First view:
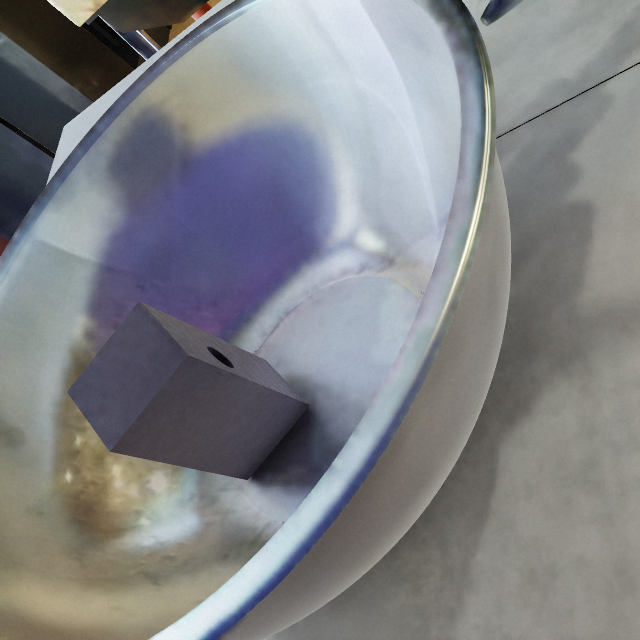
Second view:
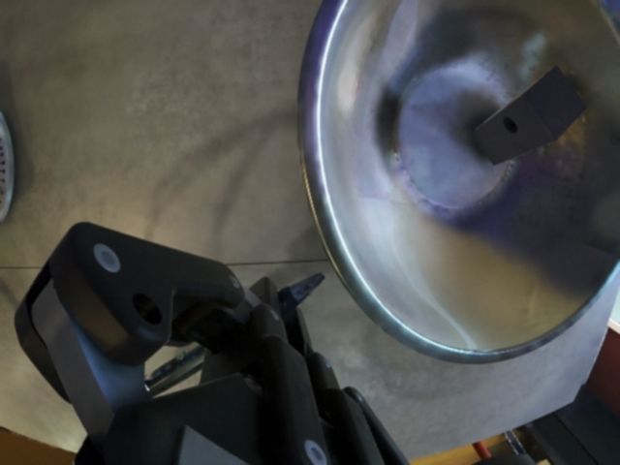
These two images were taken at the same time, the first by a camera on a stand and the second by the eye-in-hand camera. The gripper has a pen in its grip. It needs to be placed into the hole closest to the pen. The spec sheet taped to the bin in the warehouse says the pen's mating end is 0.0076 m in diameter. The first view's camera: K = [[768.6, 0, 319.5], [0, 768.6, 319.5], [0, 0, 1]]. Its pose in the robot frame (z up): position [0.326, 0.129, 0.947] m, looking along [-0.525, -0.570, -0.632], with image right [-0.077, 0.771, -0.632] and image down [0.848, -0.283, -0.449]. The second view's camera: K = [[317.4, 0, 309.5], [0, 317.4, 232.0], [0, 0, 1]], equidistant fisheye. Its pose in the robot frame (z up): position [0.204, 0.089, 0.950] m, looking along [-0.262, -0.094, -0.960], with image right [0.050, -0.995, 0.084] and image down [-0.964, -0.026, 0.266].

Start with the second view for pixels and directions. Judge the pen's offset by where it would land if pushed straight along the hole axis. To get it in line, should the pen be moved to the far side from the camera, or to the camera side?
To the far side from the camera, 4.0 mm.
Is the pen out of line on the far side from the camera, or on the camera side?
On the camera side, 4.0 mm.
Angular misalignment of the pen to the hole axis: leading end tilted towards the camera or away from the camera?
towards
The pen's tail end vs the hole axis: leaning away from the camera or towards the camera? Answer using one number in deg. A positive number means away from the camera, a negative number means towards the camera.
5
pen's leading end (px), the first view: [484, 21]
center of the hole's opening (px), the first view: [220, 357]
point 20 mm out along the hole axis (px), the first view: [266, 301]
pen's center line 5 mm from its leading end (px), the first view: [497, 7]
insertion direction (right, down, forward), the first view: [-0.63, 0.77, 0.08]
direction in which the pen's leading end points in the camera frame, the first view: [-0.69, 0.73, 0.02]
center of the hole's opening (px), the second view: [510, 125]
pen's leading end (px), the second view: [323, 274]
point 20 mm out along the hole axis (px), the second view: [484, 147]
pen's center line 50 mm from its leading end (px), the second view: [238, 332]
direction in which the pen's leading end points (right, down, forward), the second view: [0.79, -0.59, -0.19]
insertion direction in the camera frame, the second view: [0.78, -0.61, -0.10]
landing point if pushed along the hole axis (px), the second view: [512, 121]
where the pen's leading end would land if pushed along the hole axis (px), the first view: [214, 355]
